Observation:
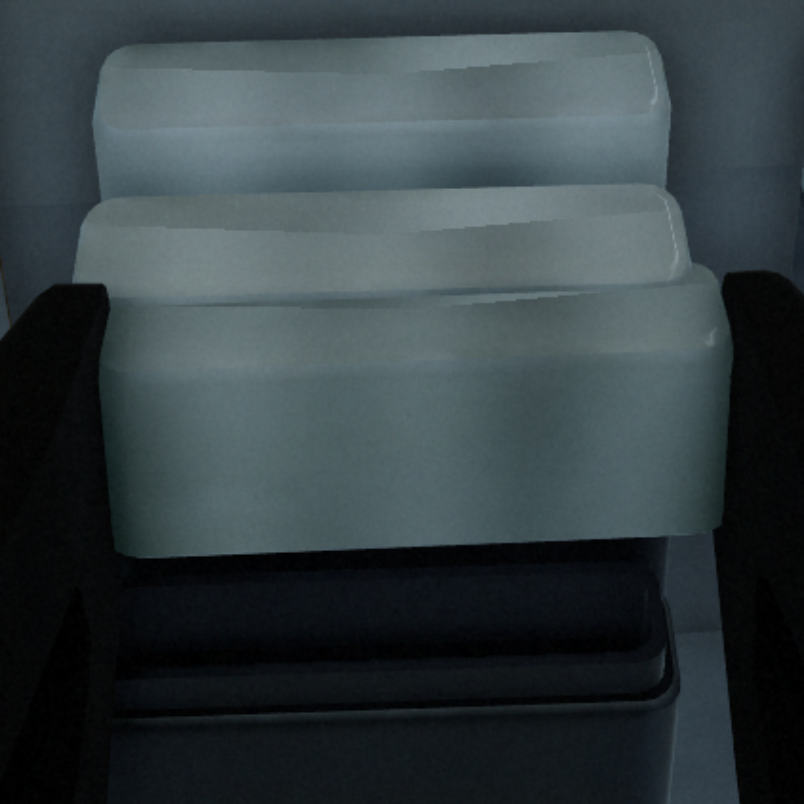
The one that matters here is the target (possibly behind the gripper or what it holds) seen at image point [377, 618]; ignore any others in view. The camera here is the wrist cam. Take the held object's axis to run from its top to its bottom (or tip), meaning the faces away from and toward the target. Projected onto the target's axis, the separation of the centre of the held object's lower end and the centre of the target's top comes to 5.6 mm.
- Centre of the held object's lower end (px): (418, 497)
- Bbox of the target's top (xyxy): [84, 559, 661, 681]
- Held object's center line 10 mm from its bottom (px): (414, 341)
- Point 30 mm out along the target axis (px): (368, 186)
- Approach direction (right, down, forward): [-0.01, 0.84, 0.55]
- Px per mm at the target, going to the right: 19.0
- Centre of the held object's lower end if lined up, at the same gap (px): (376, 548)
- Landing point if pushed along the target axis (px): (418, 567)
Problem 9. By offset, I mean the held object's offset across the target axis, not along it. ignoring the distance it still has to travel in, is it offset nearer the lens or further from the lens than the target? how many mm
further from the lens, 3.3 mm
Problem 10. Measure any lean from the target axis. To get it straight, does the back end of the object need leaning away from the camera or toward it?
Toward the camera
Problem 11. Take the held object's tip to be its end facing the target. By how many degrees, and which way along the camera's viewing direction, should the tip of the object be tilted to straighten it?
8° away from the camera
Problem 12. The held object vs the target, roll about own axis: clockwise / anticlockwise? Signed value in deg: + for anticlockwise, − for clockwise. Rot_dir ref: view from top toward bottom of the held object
0
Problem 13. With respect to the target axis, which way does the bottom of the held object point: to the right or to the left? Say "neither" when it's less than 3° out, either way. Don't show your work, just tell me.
neither
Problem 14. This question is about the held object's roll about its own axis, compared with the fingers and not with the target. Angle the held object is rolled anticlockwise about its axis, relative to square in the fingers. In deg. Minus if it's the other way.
1
